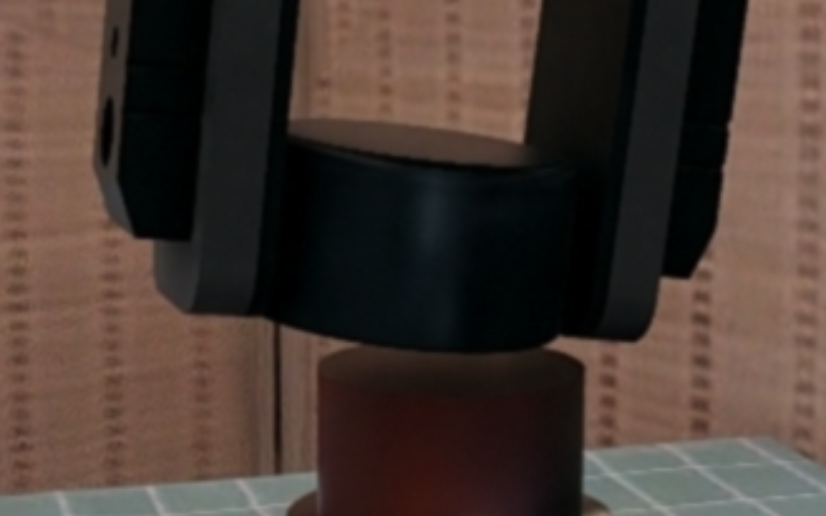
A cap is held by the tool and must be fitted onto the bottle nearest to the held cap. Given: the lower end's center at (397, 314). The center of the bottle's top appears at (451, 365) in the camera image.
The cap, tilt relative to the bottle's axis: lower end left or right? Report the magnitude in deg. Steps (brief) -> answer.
Lower end at (397, 314)
10 mm back along its center line: (410, 209)
If it were straight, that would be at (398, 208)
The difference has a component of 12.1 px right
At about 10.72 px/mm, that's 12.1 / 10.72 = 1.1 mm
Its tail end leans asin(1.1 / 10) = 6° that way, so its lower end points left
Answer: Left, 6°

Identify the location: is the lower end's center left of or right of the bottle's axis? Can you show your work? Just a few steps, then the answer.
Lower end at (397, 314), bottle at (451, 365)
Gap along the axis ≈ 4.4 mm
Pushed straight on, it lands at (397, 359)
Its miss has a component of 54.2 px left
Scale that way ≈ 10.65 px/mm
Offset = 54.2 / 10.65 = 5.1 mm
Answer: Left

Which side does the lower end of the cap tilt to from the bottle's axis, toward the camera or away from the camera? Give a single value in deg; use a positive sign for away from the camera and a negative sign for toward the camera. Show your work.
Lower end at (397, 314)
10 mm back along its center line: (410, 209)
If it were straight, that would be at (398, 208)
The difference has a component of 0.1 px toward the camera
At about 1.52 px/mm, that's 0.1 / 1.52 = 0.1 mm
Its tail end leans asin(0.1 / 10) = 1° that way, so its lower end points away from the camera
Answer: 1
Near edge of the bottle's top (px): (453, 396)
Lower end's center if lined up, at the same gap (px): (452, 318)
